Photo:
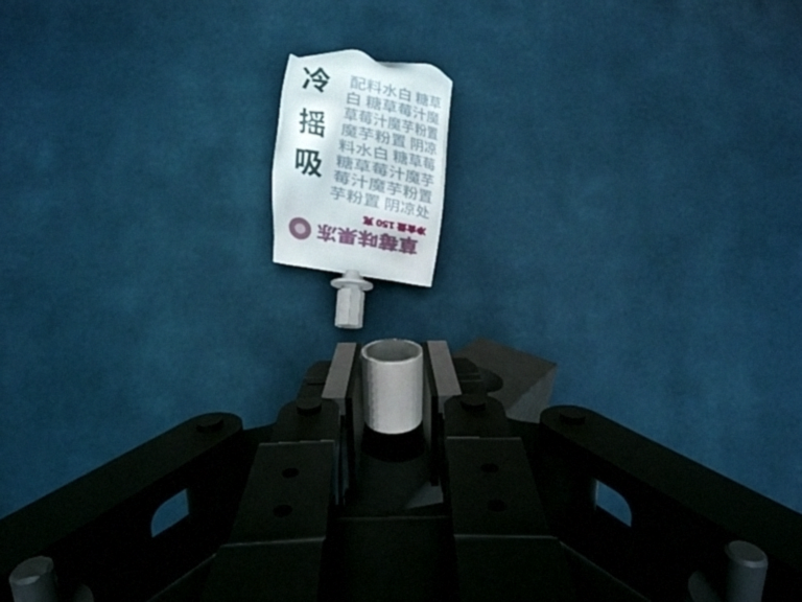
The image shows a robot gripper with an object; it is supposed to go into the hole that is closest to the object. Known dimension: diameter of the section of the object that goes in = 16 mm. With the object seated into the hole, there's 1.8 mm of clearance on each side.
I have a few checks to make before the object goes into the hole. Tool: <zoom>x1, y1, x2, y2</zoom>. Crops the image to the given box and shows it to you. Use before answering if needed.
<zoom>300, 310, 490, 500</zoom>
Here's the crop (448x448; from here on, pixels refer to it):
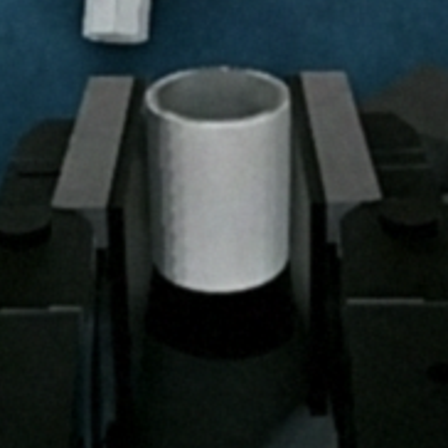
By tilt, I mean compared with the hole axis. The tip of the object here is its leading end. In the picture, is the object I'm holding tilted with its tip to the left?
No
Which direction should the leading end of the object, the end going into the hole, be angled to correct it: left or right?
left
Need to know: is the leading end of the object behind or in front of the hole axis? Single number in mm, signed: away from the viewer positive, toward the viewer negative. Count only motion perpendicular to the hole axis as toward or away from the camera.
-1.7
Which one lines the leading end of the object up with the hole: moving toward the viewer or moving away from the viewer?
Away
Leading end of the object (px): [220, 257]
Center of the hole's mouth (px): [215, 308]
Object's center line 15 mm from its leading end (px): [218, 139]
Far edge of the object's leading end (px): [224, 224]
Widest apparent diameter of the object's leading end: 135 px
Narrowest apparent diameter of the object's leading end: 69 px
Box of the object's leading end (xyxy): [152, 224, 287, 293]
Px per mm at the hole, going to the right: 8.4
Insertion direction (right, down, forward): [-0.12, 0.93, 0.34]
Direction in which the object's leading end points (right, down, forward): [0.01, 0.95, 0.32]
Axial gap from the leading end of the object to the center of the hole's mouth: 8.0 mm
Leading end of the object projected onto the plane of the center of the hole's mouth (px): [212, 316]
